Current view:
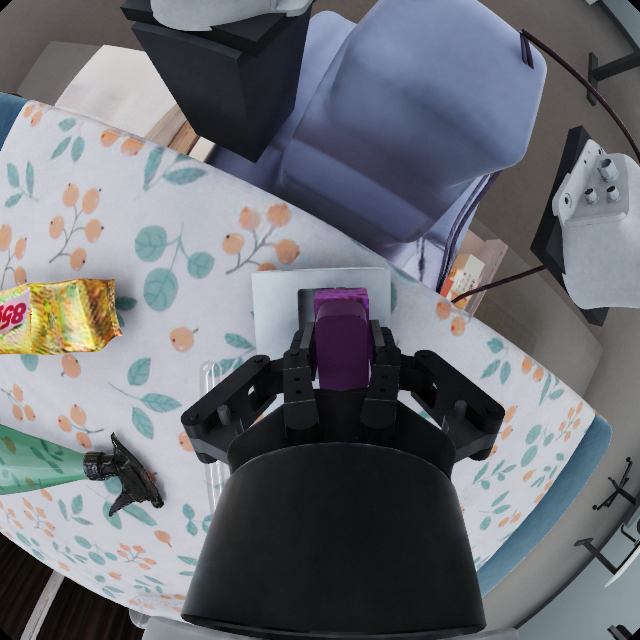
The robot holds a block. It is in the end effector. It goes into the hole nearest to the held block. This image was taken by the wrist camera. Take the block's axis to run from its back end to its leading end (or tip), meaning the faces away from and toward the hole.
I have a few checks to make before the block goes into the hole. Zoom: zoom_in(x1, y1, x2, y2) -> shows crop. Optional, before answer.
zoom_in(250, 220, 430, 400)
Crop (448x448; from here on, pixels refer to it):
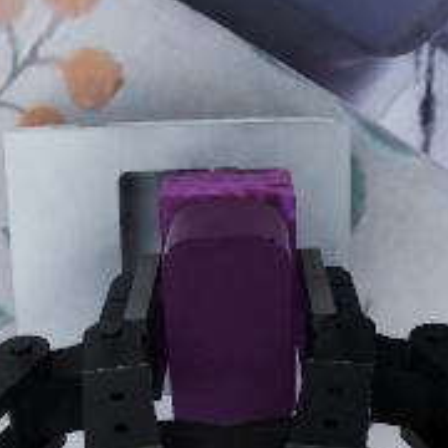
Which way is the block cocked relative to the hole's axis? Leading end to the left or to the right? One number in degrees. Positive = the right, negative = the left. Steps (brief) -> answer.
Leading end at (232, 281)
30 mm back along its center line: (231, 335)
If it were straight, that would be at (260, 310)
The difference has a component of 27.5 px to the left
At about 4.12 px/mm, that's 27.5 / 4.12 = 6.7 mm
Its back end leans asin(6.7 / 30) = 13° that way, so its leading end points to the right
So: 13
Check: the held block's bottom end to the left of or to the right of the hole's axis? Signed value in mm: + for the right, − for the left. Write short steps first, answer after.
Leading end at (232, 281), hole at (184, 285)
Gap along the axis ≈ 10.2 mm
Pushed straight in, it lands at (225, 273)
Its miss has a component of 41.0 px to the right
Scale that way ≈ 3.46 px/mm
Offset = 41.0 / 3.46 = 11.8 mm
So: 11.8
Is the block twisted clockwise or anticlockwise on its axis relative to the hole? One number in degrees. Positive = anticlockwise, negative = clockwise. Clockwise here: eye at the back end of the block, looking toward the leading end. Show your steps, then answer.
Across its leading end, its midline runs from (173, 283) to (292, 279)
Matched to the hole, that would run from (173, 280) to (292, 282)
So it's rolled about 3° anticlockwise
So: 3
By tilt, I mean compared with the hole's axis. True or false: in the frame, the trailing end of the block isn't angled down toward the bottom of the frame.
False
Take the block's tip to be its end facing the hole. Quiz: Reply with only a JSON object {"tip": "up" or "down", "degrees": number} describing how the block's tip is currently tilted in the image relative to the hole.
{"tip": "up", "degrees": 12}
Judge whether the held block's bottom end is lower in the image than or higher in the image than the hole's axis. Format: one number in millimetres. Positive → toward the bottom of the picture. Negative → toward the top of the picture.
-3.3
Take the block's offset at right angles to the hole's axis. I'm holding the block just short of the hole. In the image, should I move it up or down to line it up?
down
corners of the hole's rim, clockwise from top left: (117, 172), (242, 166), (244, 389), (127, 398)
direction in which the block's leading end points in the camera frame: [0.08, -0.39, 0.92]
